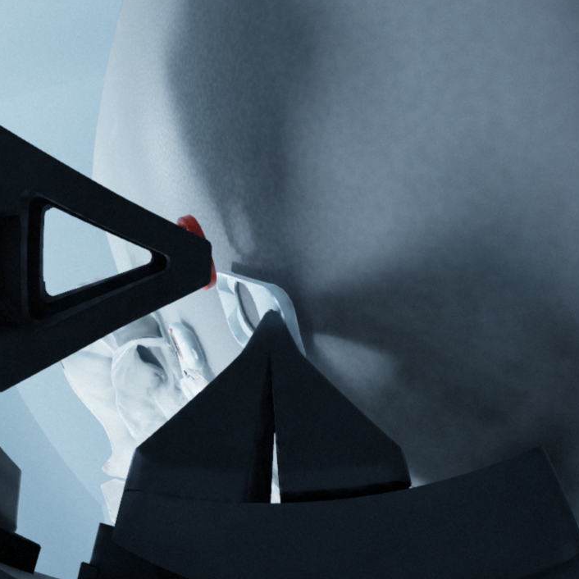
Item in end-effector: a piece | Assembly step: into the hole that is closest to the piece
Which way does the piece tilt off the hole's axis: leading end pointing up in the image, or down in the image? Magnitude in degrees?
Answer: Up, 1°
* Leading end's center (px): (200, 251)
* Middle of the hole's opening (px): (251, 321)
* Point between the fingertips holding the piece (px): (199, 260)
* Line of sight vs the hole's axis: 69°
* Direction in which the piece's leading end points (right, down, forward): [0.80, -0.31, 0.51]
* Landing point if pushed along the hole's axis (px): (221, 243)
